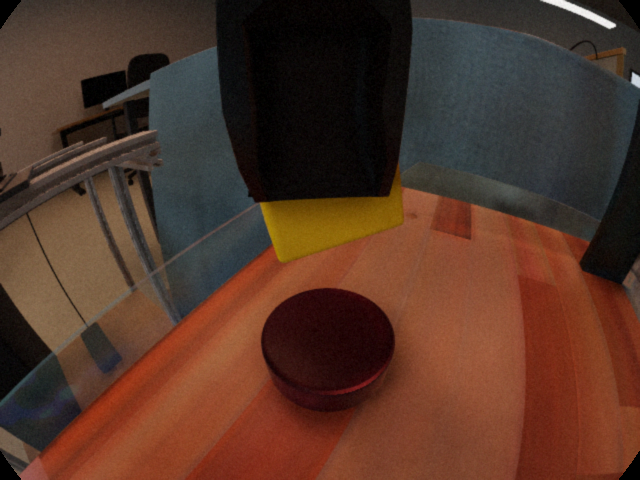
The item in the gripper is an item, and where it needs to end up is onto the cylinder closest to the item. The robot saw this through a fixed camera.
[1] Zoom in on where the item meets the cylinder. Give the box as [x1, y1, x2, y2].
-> [230, 170, 540, 480]
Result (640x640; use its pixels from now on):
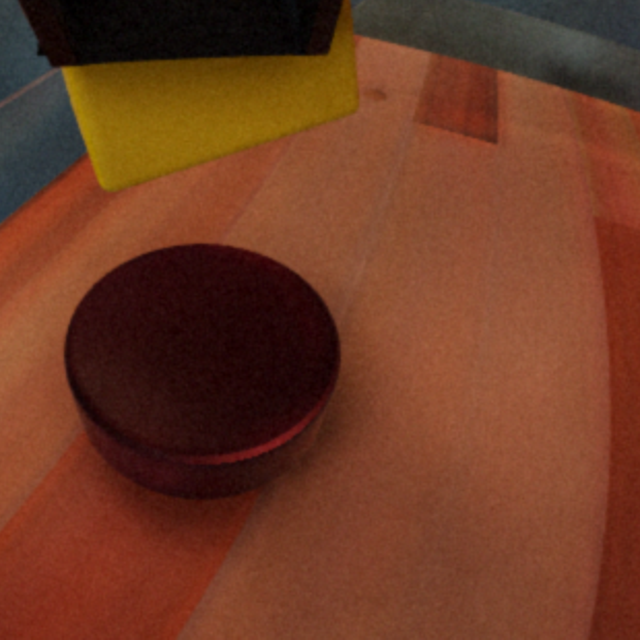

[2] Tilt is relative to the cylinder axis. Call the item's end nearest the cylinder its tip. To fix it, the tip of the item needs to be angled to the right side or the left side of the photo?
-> It needs to be angled to the left side.

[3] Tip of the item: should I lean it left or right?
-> Left.

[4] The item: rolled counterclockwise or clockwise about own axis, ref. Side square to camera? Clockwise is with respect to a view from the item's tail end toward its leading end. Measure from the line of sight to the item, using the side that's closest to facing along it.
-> Counterclockwise

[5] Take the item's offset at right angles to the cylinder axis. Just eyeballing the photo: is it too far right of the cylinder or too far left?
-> It's too far left.

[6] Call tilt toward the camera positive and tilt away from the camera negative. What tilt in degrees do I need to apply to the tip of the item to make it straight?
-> -8°

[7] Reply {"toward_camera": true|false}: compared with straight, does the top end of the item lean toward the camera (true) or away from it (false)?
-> {"toward_camera": false}

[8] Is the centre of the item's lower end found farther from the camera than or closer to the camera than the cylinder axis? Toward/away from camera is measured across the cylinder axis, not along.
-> Farther

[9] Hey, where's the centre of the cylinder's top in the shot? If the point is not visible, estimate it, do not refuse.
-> (202, 333)

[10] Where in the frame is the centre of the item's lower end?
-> (198, 109)

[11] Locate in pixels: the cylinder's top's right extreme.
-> (340, 331)

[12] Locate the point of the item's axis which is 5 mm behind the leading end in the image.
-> (190, 71)

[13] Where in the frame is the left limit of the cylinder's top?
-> (65, 328)

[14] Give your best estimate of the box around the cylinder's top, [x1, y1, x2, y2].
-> [64, 239, 341, 460]

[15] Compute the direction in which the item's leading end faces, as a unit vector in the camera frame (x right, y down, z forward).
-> [0.19, 0.89, 0.42]

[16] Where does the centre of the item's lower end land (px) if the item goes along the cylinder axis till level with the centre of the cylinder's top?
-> (197, 290)
